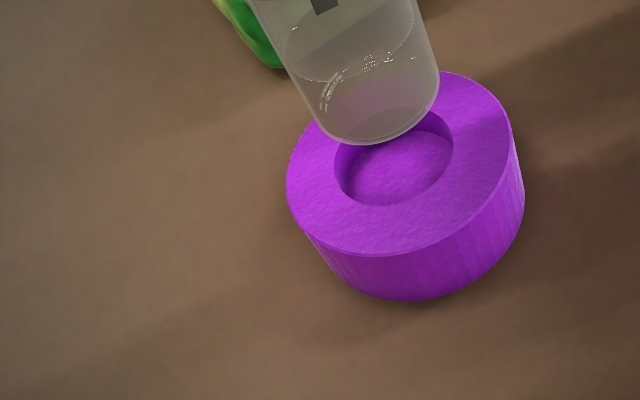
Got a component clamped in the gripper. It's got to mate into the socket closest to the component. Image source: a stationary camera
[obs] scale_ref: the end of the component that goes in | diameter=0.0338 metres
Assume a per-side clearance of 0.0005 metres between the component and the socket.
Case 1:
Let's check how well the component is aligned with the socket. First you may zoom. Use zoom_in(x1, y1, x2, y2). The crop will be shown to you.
zoom_in(280, 0, 590, 310)
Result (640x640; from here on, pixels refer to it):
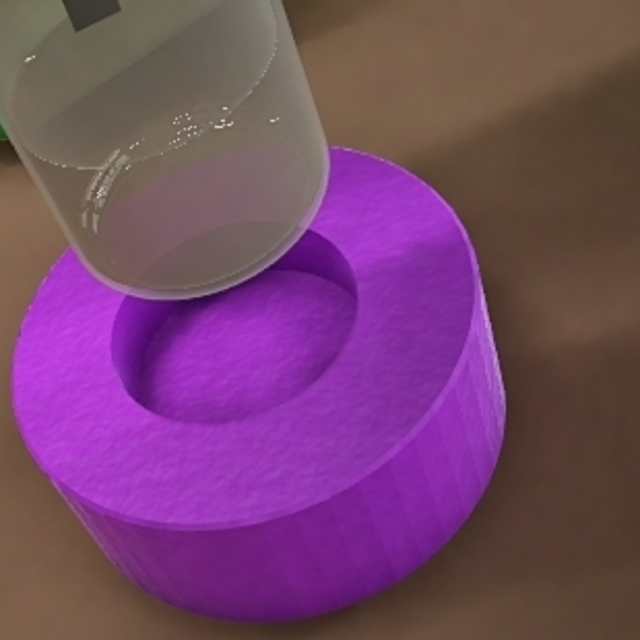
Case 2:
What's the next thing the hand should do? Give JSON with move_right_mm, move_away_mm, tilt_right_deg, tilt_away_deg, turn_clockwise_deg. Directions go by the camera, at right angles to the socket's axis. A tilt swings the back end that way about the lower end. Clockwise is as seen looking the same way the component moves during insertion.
{"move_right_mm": -2.7, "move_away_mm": -2.7, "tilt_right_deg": 0, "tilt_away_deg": 0, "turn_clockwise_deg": 0}
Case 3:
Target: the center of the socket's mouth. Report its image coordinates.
[229, 317]
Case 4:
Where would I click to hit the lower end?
[203, 208]
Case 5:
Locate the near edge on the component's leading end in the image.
[241, 291]
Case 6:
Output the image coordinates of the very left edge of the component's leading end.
[89, 262]
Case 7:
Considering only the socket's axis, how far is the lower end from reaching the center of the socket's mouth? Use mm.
17.7 mm
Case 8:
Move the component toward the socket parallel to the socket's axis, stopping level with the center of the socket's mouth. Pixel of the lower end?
[242, 296]
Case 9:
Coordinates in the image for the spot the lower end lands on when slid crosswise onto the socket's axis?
[190, 230]
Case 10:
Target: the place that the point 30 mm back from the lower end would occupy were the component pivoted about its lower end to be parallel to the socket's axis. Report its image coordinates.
[121, 22]
